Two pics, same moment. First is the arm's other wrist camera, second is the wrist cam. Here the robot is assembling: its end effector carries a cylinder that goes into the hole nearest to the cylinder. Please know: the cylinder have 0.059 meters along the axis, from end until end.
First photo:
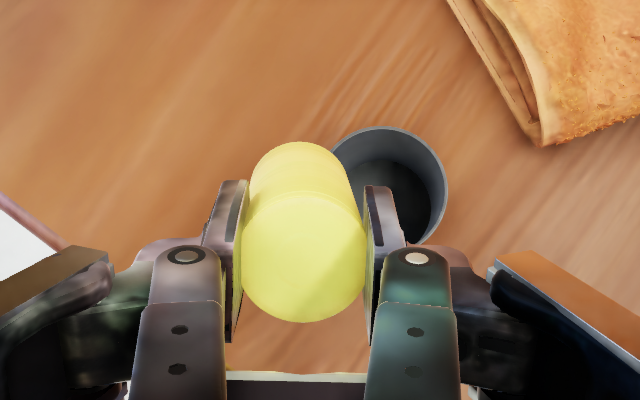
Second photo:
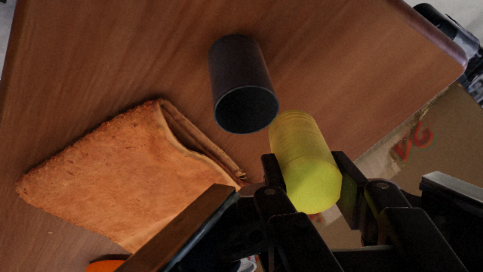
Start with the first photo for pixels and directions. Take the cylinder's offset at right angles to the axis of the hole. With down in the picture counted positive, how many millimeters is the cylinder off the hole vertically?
2.8 mm

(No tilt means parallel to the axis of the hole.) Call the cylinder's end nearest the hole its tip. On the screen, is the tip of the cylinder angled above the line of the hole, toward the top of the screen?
Yes

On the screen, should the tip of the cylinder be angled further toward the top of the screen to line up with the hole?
No

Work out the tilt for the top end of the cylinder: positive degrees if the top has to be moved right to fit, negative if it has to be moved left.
-7°

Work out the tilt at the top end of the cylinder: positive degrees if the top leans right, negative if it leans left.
+7°
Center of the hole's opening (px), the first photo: (381, 190)
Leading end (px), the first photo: (299, 190)
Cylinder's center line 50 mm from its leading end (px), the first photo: (302, 247)
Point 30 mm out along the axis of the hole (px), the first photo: (381, 178)
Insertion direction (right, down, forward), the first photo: [0.09, 0.11, 0.99]
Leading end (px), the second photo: (292, 132)
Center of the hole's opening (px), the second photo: (246, 111)
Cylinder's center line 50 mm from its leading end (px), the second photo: (307, 176)
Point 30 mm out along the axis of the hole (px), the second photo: (254, 146)
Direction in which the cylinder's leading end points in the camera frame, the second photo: [0.00, -0.43, 0.90]
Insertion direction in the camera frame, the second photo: [-0.15, -0.73, 0.67]
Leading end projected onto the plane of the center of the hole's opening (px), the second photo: (283, 104)
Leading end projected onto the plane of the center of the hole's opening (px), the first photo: (308, 199)

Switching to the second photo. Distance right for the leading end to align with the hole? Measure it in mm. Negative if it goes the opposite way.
-24.3
